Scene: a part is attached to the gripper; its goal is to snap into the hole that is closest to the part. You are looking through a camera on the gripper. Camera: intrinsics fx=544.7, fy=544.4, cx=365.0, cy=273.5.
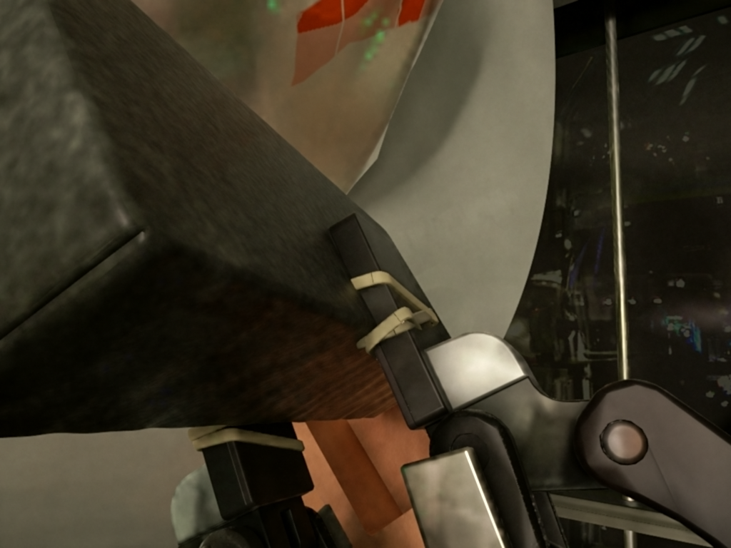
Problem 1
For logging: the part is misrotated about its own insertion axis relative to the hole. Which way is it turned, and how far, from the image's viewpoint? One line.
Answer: clockwise 6 degrees
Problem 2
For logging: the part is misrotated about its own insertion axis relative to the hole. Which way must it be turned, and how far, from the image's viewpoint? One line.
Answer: counterclockwise 6 degrees
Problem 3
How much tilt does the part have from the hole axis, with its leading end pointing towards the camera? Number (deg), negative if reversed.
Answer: 0
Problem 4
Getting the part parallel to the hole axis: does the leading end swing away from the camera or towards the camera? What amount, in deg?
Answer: 0°
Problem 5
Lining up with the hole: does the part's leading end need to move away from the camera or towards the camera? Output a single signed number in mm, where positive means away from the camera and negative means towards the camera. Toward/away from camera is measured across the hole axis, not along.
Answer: 1
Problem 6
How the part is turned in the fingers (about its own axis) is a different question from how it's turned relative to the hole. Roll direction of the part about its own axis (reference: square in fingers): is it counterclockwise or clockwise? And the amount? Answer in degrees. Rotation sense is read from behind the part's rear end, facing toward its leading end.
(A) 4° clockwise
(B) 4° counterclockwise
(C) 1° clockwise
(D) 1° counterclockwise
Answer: B
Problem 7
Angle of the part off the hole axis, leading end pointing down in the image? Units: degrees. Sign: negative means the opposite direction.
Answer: -3
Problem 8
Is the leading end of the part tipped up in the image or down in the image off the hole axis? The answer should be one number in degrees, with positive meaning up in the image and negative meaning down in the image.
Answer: 3
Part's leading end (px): [381, 321]
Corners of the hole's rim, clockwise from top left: [293, 400], [367, 343], [454, 477], [369, 538]
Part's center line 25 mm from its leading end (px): [350, 307]
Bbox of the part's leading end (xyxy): [309, 234, 465, 415]
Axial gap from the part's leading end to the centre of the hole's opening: 17 mm
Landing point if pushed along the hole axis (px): [398, 331]
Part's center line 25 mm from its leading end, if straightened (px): [350, 303]
